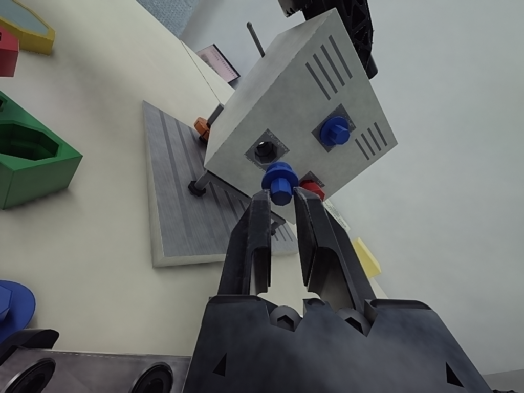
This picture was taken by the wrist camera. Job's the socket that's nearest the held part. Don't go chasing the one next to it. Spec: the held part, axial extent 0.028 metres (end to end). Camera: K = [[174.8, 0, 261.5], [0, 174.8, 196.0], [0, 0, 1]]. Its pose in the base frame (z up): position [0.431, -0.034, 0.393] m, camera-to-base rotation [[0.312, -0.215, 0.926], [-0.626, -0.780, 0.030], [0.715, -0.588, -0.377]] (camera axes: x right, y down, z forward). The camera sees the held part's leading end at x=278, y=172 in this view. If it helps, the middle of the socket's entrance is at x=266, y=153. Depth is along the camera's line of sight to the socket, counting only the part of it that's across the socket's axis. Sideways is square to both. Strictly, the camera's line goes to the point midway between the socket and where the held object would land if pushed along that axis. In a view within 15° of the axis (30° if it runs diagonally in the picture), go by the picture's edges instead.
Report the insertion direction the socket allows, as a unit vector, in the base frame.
[0.80, 0.60, -0.06]
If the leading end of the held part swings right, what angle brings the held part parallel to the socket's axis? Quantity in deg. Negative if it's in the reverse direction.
-11
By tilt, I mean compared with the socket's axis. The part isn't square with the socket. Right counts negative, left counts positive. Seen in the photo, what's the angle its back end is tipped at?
11°
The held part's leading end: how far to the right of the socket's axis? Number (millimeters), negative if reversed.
2
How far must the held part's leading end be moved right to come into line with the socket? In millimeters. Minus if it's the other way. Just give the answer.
-2
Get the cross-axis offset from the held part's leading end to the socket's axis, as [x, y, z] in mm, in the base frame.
[-0.9, 1.0, -2.0]
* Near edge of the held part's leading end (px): x=274, y=161
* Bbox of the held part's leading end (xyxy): [266, 160, 291, 182]
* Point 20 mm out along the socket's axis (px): x=271, y=164
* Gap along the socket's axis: 32 mm
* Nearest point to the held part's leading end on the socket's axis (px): x=275, y=172
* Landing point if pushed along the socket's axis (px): x=269, y=152
